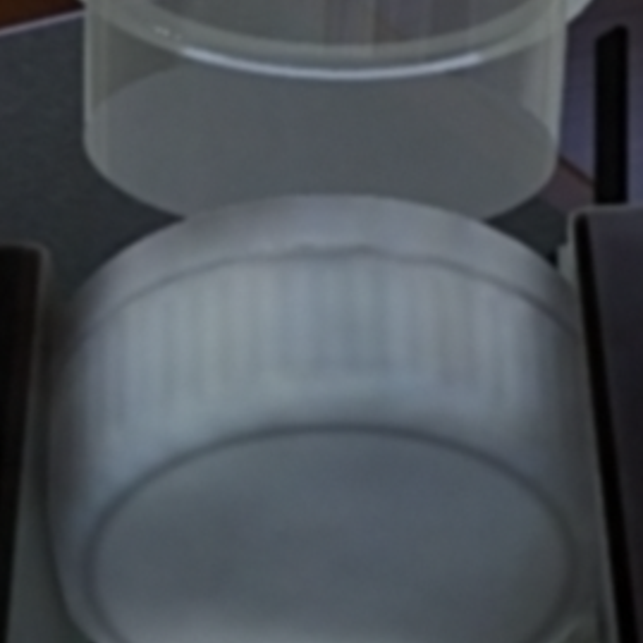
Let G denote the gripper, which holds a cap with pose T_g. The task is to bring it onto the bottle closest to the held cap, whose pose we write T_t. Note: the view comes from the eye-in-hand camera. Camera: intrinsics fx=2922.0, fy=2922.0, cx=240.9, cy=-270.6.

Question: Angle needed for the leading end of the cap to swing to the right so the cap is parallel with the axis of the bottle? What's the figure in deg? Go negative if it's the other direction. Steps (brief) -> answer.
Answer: Leading end at [323, 376]
10 mm back along its center line: [328, 543]
If it were straight, that would be at [316, 571]
The difference has a component of 11.2 px to the right
At about 20.38 px/mm, that's 11.2 / 20.38 = 0.5 mm
Its tail end leans asin(0.5 / 10) = 3° that way, so its leading end points to the left
=> 3
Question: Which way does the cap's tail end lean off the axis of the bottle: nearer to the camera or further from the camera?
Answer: nearer
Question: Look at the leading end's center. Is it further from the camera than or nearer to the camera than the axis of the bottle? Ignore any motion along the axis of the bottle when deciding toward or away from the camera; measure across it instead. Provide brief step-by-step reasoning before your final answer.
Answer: Leading end at [323, 376], bottle at [319, 153]
Gap along the axis ≈ 10.3 mm
Pushed straight on, it lands at [329, 188]
Its miss has a component of 35.0 px further from the camera
Scale that way ≈ 7.35 px/mm
Offset = 35.0 / 7.35 = 4.8 mm
=> further
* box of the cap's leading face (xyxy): [42, 191, 602, 539]
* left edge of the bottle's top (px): [80, 143]
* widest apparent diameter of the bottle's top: 477 px
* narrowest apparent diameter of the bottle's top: 187 px
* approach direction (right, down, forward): [0.05, -0.86, 0.51]
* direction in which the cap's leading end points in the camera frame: [-0.01, -0.65, 0.76]
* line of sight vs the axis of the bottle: 67°
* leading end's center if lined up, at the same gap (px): [312, 344]
